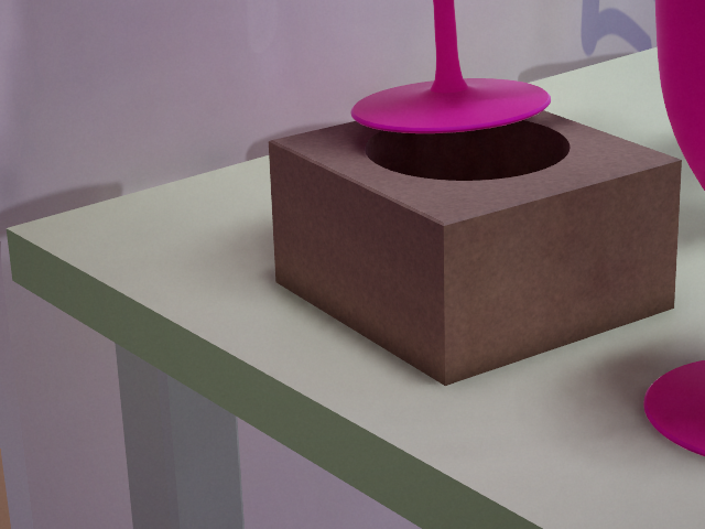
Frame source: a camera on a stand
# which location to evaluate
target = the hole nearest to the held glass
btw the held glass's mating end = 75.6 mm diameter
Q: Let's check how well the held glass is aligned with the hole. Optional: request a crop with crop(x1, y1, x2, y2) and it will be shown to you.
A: crop(250, 0, 650, 400)
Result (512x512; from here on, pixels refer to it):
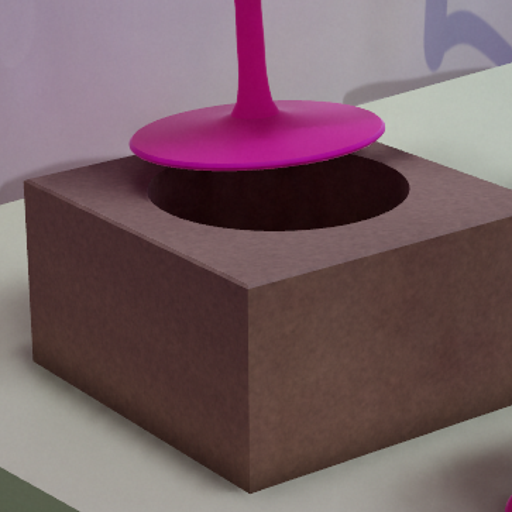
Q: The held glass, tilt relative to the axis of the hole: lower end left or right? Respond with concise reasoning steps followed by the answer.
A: Lower end at [256, 137]
30 mm back along its center line: [250, 37]
If it were straight, that would be at [255, 37]
The difference has a component of 5.7 px left
At about 3.45 px/mm, that's 5.7 / 3.45 = 1.7 mm
Its tail end leans asin(1.7 / 30) = 3° that way, so its lower end points right
Answer: right
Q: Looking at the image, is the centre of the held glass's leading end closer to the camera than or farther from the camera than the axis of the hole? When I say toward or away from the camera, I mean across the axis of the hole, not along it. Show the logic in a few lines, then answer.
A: Lower end at [256, 137], hole at [277, 187]
Gap along the axis ≈ 11.8 mm
Pushed straight in, it lands at [257, 175]
Its miss has a component of 12.2 px farther from the camera
Scale that way ≈ 1.06 px/mm
Offset = 12.2 / 1.06 = 11.5 mm
Answer: farther
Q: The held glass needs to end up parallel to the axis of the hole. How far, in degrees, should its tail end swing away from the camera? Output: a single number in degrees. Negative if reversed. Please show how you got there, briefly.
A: Lower end at [256, 137]
30 mm back along its center line: [250, 37]
If it were straight, that would be at [255, 37]
The difference has a component of 1.3 px farther from the camera
At about 0.86 px/mm, that's 1.3 / 0.86 = 1.5 mm
Its tail end leans asin(1.5 / 30) = 3° that way, so its lower end points closer to the camera
Answer: -3
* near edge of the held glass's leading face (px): [255, 170]
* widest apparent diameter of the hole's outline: 262 px
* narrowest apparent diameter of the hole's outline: 83 px
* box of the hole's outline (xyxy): [146, 148, 408, 231]
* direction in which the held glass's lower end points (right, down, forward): [0.08, 0.94, 0.33]
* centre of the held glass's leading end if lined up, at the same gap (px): [277, 148]
